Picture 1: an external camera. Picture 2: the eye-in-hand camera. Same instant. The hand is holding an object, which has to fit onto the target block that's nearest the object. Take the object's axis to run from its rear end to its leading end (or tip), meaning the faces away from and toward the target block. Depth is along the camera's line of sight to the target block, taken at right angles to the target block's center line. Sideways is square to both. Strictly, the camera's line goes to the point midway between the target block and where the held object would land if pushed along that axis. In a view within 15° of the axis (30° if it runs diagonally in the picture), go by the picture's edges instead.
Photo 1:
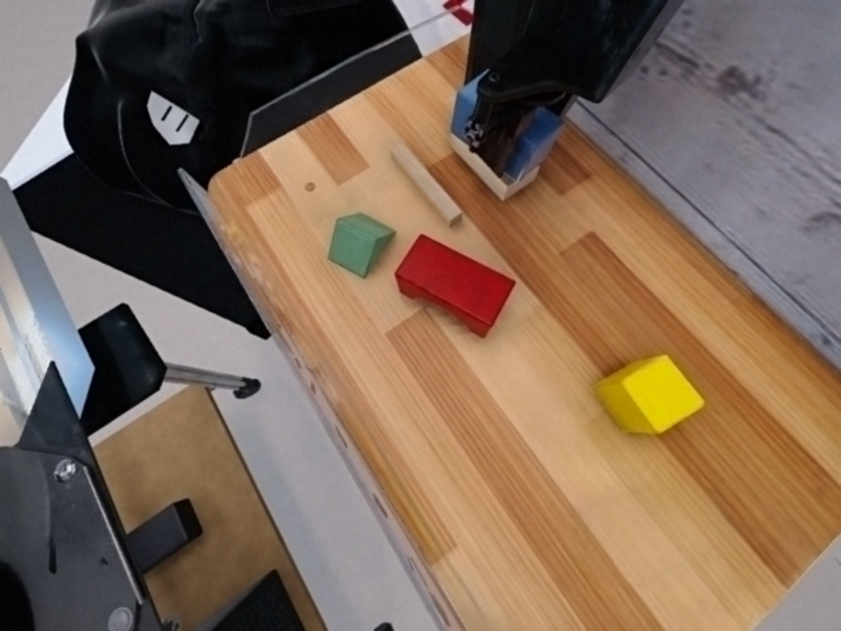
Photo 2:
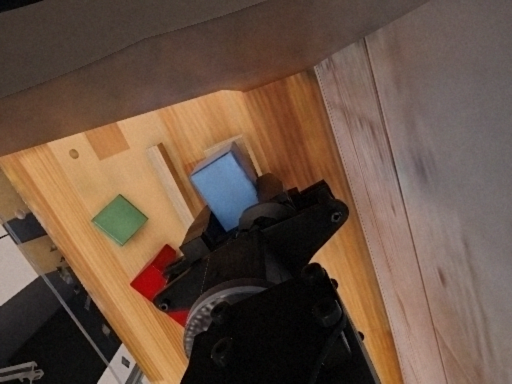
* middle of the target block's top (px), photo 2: [240, 184]
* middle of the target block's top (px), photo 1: [494, 145]
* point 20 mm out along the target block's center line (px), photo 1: [500, 120]
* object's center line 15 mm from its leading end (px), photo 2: [237, 196]
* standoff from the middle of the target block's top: 3.2 mm
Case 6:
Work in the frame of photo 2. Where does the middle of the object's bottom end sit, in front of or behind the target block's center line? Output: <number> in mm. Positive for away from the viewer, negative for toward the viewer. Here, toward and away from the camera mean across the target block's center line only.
+2.6
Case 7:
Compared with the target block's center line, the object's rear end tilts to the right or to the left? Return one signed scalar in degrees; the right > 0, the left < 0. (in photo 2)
+2.9
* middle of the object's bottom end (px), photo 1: [496, 145]
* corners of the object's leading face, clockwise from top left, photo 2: [196, 163], [234, 140], [280, 214], [244, 234]
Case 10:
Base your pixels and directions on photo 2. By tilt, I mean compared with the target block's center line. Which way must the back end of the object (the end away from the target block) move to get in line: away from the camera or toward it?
Away from the camera
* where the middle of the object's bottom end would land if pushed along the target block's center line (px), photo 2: [240, 187]
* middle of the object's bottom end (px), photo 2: [239, 189]
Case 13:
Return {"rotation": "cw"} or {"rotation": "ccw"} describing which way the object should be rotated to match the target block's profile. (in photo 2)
{"rotation": "cw"}
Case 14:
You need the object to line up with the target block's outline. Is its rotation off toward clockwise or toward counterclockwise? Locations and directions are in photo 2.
It's off toward counterclockwise.
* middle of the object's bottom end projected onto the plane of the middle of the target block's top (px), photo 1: [495, 149]
